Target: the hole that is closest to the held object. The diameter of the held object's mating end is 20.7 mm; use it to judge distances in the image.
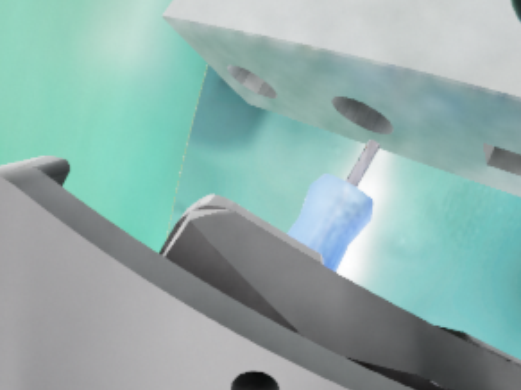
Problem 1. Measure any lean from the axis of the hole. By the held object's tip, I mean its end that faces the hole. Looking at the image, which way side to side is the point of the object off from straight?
Right
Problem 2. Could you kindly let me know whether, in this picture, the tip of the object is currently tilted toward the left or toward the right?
The tip is tilted toward the right.
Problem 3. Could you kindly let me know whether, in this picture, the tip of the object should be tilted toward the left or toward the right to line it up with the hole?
The tip should be tilted toward the left.
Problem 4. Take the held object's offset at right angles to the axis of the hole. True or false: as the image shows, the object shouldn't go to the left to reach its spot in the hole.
False
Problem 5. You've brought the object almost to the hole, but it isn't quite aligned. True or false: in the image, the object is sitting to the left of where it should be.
False
